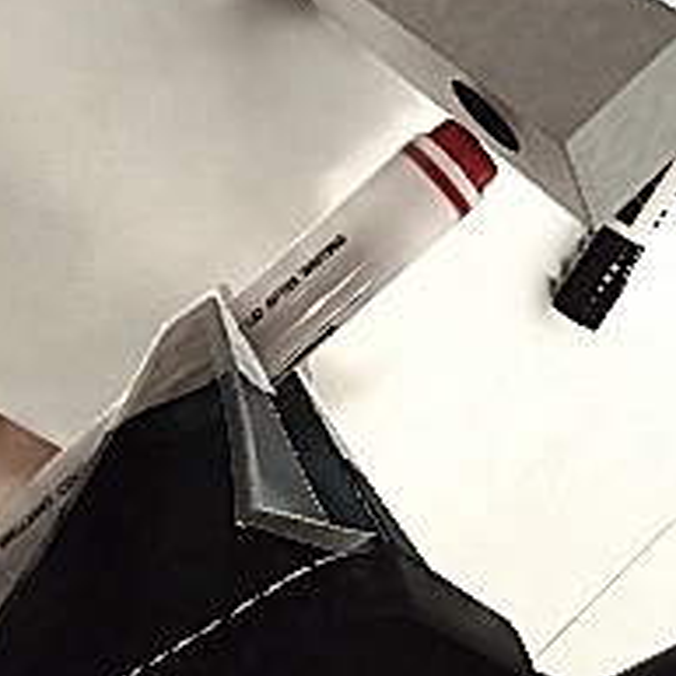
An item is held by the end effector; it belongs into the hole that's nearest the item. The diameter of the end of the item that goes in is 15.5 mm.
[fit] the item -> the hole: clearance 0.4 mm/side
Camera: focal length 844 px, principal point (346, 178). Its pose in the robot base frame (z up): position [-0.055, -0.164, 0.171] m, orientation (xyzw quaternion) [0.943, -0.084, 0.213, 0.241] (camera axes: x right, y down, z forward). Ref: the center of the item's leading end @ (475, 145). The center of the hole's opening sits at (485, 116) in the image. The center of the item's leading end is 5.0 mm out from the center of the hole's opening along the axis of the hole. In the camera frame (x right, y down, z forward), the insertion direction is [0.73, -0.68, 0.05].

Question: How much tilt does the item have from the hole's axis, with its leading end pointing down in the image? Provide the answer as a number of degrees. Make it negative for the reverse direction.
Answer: 1
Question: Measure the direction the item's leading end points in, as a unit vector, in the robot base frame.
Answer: [0.86, 0.52, 0.02]
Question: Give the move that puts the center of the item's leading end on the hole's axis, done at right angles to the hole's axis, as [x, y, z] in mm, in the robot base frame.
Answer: [-0.1, 0.2, -3.4]
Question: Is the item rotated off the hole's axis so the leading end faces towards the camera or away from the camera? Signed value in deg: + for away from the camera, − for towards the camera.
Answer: -1
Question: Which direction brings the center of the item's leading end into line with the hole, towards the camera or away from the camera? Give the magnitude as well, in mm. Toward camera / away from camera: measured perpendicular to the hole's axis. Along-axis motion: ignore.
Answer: Hard to tell from this view: somewhere between 7.0 mm towards and 5.0 mm away. I'd look again from closer, or from another side.
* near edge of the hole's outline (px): (493, 108)
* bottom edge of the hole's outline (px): (518, 151)
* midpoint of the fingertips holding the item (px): (212, 346)
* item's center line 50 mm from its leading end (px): (245, 351)
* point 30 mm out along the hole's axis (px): (352, 239)
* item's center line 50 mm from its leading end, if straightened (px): (248, 357)
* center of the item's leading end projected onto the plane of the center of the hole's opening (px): (497, 125)
